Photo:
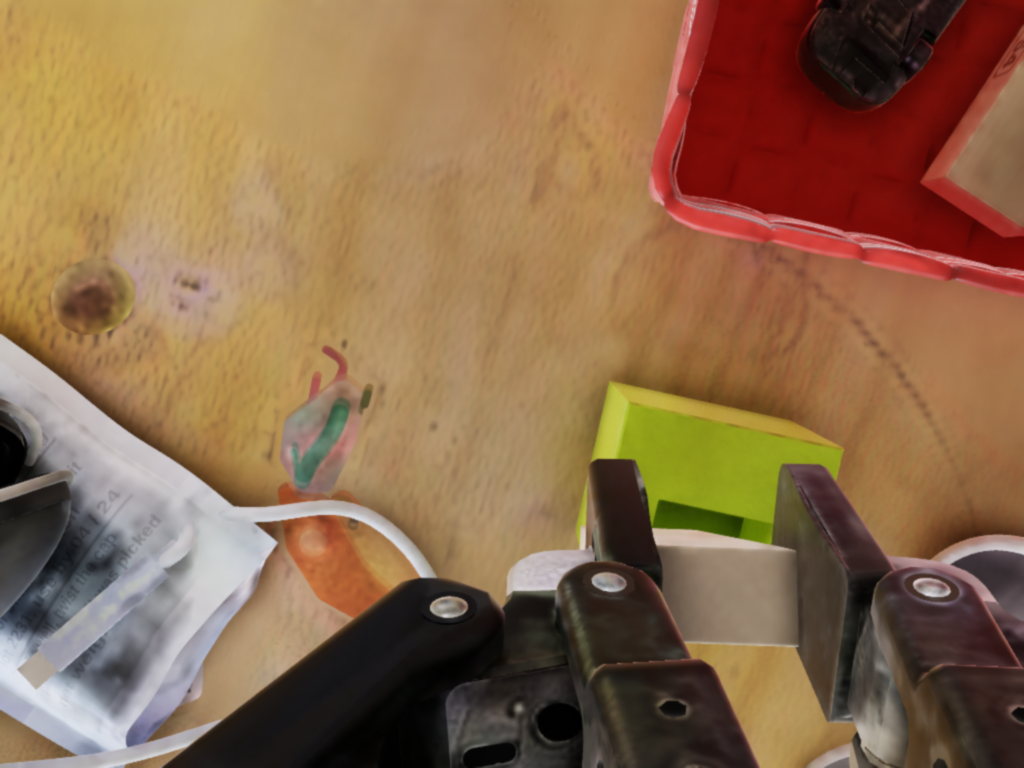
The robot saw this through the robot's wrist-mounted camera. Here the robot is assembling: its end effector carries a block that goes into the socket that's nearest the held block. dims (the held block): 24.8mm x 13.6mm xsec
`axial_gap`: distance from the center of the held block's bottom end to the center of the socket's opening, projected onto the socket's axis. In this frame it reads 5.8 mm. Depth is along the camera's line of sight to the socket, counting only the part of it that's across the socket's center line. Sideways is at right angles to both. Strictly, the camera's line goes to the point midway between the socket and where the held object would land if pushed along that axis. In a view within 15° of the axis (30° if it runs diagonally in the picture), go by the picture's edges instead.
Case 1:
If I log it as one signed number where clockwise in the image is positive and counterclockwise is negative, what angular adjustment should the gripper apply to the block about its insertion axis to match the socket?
10°
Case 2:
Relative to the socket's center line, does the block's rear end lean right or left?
right
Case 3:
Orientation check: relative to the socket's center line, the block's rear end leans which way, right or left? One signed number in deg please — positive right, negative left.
7
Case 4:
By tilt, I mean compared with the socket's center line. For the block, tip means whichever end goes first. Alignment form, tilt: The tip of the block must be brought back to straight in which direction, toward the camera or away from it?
The tip must be brought back 8° toward the camera.
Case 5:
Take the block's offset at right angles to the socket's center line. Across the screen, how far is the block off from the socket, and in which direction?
15 mm to the left
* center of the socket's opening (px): (710, 545)
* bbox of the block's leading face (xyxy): [578, 525, 697, 595]
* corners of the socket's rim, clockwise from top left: (658, 498), (777, 524), (761, 592), (642, 566)
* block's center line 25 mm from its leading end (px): (658, 569)
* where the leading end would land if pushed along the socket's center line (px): (634, 553)
